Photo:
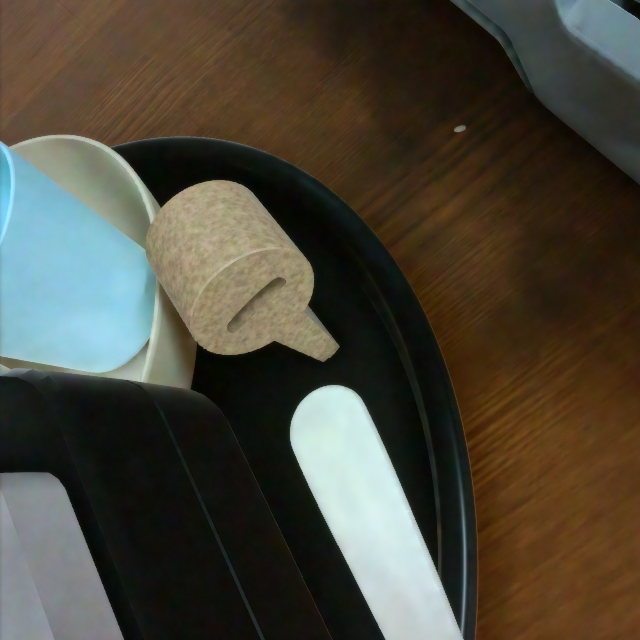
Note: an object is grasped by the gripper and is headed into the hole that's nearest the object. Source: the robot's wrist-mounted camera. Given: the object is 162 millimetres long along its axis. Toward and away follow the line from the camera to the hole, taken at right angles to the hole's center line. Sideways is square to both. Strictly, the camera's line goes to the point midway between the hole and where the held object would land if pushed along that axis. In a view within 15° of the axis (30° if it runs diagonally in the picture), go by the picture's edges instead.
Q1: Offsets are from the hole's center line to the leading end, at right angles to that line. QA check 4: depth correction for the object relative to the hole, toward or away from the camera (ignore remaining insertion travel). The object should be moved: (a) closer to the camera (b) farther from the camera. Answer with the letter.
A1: b
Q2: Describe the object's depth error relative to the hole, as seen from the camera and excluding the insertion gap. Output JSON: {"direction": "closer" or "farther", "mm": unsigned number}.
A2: {"direction": "closer", "mm": 9}
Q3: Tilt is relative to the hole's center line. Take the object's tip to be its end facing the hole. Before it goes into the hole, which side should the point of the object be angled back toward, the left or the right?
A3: It should be angled back toward the left.
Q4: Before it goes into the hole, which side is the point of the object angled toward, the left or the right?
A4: It's angled toward the right.
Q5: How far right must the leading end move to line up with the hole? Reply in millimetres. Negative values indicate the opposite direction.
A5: 1
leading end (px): (311,393)
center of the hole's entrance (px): (254,304)
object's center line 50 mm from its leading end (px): (394,566)
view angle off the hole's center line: 50°
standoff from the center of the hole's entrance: 43 mm
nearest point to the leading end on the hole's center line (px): (325,404)
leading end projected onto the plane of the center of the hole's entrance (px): (240,291)
